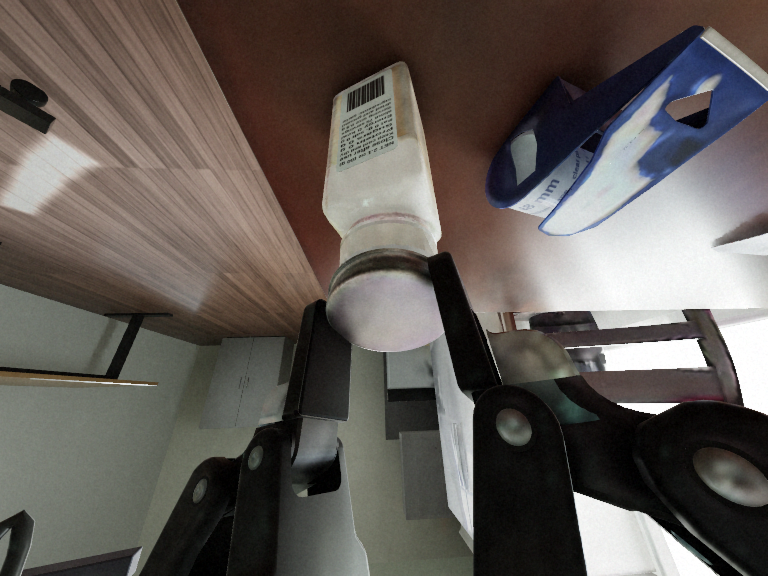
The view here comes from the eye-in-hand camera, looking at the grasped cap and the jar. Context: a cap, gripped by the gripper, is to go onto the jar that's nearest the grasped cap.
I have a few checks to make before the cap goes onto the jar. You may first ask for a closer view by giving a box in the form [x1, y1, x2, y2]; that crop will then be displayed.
[310, 160, 530, 380]
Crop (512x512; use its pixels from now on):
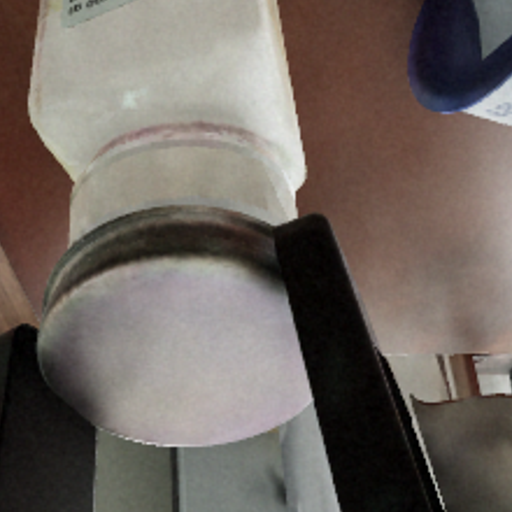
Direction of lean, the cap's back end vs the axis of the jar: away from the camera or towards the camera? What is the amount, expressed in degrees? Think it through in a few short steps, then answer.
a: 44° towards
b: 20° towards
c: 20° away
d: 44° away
If it were straight, the cap would be seen about 67° from end-on
It's seen about 47° from end-on
Its back end leans 67 - 47 = 20° towards the camera, so its leading end points away from the camera
Answer: b
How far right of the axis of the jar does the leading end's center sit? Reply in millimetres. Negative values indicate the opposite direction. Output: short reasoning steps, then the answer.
Leading end at (184, 319), jar at (184, 265)
Gap along the axis ≈ 9.9 mm
Pushed straight on, it lands at (182, 264)
Its miss has a component of 1.9 px left
Scale that way ≈ 5.96 px/mm
Offset = 1.9 / 5.96 = 0.3 mm
Answer: -0.3
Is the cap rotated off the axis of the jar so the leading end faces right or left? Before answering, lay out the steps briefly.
Leading end at (184, 319)
10 mm back along its center line: (184, 369)
If it were straight, that would be at (187, 380)
The difference has a component of 2.8 px left
At about 6.71 px/mm, that's 2.8 / 6.71 = 0.4 mm
Its back end leans asin(0.4 / 10) = 2° that way, so its leading end points right
Answer: right
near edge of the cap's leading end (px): (181, 201)
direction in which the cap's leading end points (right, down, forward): [0.03, -0.70, 0.71]
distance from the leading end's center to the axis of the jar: 0.4 mm
